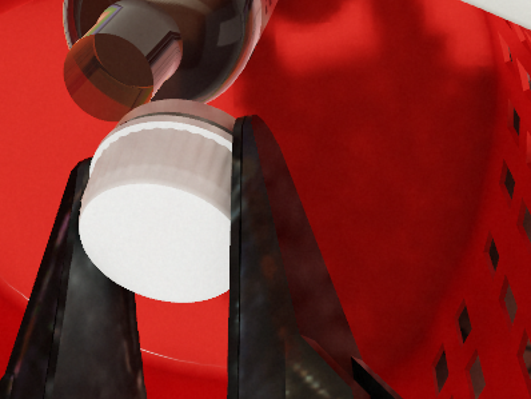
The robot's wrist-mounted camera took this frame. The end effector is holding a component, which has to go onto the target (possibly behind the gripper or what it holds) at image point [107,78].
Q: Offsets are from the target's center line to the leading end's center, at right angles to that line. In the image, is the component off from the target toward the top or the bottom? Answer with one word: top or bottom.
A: bottom
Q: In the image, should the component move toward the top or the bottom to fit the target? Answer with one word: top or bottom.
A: top
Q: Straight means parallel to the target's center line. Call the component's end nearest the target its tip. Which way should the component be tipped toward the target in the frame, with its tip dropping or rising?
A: dropping
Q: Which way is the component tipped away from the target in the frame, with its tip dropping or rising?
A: rising
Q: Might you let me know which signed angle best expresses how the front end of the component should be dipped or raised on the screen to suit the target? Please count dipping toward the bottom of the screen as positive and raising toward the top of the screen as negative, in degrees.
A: +14°
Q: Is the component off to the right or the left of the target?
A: It's off to the right.
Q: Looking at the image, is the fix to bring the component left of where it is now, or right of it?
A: The fix is to bring it left.
